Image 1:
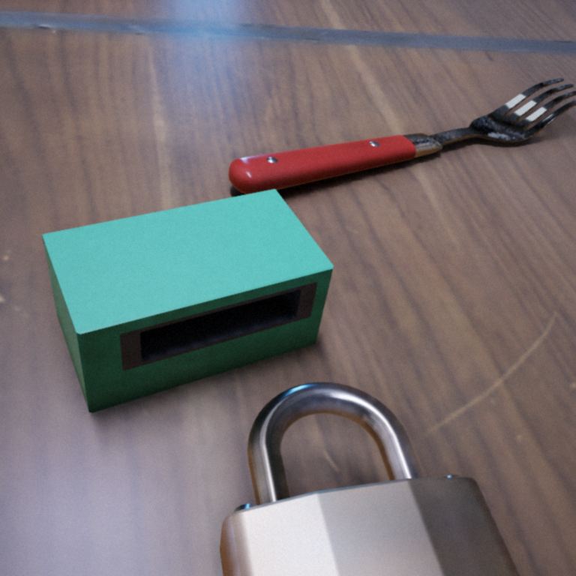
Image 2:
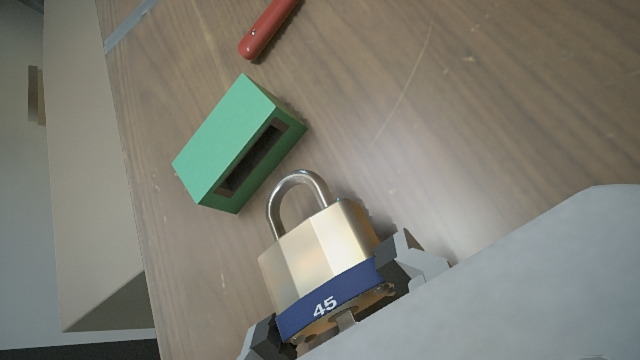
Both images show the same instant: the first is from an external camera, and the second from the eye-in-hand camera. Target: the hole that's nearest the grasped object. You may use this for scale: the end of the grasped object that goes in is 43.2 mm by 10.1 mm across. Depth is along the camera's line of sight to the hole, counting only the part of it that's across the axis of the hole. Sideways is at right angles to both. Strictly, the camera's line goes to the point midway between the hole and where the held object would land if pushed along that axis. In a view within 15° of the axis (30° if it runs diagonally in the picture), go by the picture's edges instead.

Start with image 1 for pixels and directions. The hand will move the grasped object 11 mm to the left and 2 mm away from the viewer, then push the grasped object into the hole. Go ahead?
Not yet. Swing the grasped object's back end 13° to the right and 7° away from the viewer, pivoting on its leading end. Then make that move, and push it straight in.
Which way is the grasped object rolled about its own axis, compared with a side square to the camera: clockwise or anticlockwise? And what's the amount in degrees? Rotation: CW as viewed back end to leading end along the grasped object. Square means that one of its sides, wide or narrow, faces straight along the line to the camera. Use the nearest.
clockwise, 18°
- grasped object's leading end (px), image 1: (311, 385)
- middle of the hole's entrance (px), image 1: (223, 324)
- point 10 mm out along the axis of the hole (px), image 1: (238, 352)
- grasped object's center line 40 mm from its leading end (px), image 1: (360, 551)
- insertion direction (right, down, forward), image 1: [-0.44, -0.66, 0.60]
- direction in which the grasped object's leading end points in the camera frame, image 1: [-0.21, -0.69, 0.70]
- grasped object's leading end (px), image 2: (284, 176)
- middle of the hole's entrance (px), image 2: (251, 159)
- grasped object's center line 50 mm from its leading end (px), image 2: (322, 266)
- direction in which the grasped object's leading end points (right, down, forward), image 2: [-0.38, -0.78, 0.50]
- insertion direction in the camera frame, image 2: [-0.57, -0.62, 0.54]
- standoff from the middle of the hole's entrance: 30 mm
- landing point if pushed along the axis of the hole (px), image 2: (255, 142)
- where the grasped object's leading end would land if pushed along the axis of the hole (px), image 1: (258, 300)
